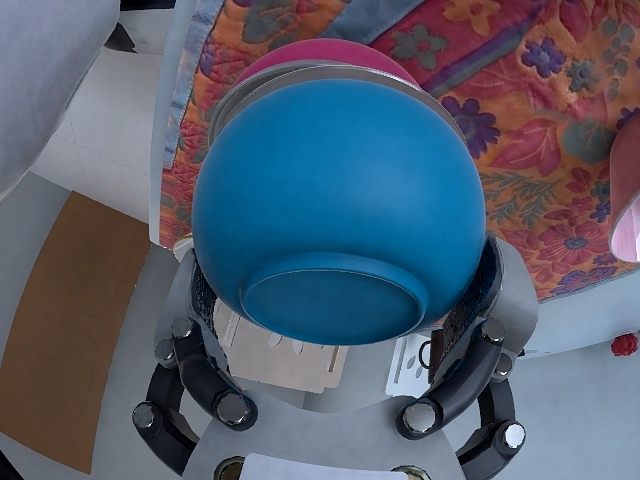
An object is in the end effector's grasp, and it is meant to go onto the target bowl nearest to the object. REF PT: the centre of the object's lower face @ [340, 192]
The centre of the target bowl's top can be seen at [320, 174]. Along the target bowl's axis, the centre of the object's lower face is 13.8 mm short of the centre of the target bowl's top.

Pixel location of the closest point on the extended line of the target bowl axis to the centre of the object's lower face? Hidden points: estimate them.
[316, 195]
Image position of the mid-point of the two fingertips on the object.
[338, 236]
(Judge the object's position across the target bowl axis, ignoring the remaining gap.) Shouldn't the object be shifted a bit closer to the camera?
No
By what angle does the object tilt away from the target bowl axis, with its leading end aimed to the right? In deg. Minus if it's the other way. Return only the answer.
-3
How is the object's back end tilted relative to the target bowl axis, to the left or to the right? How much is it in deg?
3° right
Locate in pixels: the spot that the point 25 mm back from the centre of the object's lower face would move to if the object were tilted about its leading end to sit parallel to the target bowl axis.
[332, 238]
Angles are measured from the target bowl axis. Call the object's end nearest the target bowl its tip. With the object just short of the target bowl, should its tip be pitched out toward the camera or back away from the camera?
Out toward the camera
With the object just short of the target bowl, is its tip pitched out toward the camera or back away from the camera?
Back away from the camera
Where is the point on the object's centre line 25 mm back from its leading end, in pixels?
[337, 234]
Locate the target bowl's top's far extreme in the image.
[312, 233]
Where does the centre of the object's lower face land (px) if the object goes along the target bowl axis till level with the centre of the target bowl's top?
[343, 171]
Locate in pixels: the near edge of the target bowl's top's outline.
[336, 65]
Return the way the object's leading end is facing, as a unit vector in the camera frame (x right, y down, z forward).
[0.09, -0.78, 0.62]
